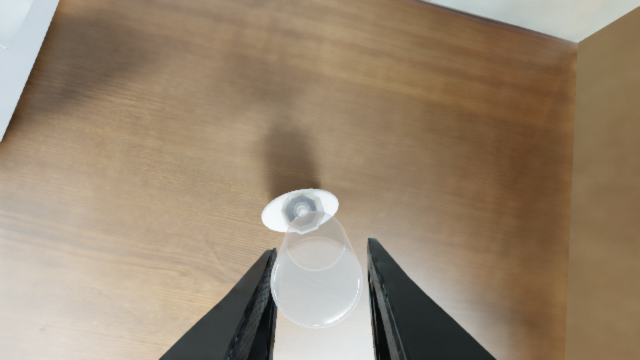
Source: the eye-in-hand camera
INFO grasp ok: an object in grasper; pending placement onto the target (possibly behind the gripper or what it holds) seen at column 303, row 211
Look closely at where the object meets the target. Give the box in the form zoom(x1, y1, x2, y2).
zoom(230, 140, 410, 320)
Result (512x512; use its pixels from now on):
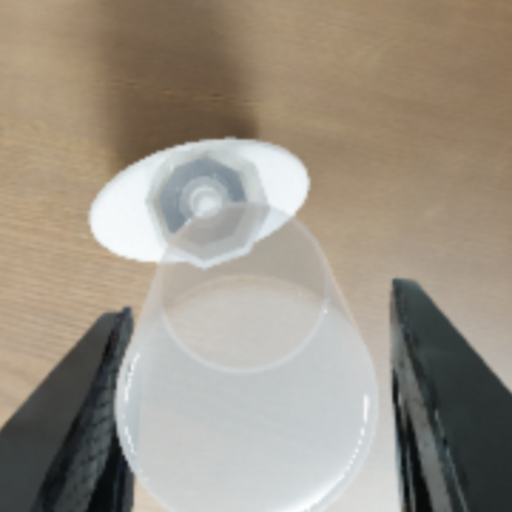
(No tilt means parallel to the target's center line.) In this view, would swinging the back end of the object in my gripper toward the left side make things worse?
Yes
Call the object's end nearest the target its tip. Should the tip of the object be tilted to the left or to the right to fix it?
The tip should be tilted to the left.
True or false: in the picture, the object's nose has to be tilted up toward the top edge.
False
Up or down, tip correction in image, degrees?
Down 8°
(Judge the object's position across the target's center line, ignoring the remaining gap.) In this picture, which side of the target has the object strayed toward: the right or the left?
It has strayed toward the right.
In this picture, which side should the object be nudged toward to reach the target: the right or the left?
It should be nudged toward the left.
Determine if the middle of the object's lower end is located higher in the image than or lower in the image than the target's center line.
lower
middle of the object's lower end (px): [243, 287]
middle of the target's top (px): [208, 204]
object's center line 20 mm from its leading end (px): [244, 326]
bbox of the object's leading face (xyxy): [155, 201, 330, 373]
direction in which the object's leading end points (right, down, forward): [-0.03, -0.03, 1.00]
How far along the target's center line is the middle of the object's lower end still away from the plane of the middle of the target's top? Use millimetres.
Can't tell exactly from nearly end-on: roughly 12 to 26 mm. A side view would help.
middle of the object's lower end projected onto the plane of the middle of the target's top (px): [236, 276]
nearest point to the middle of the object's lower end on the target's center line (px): [211, 206]
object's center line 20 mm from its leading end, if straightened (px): [255, 307]
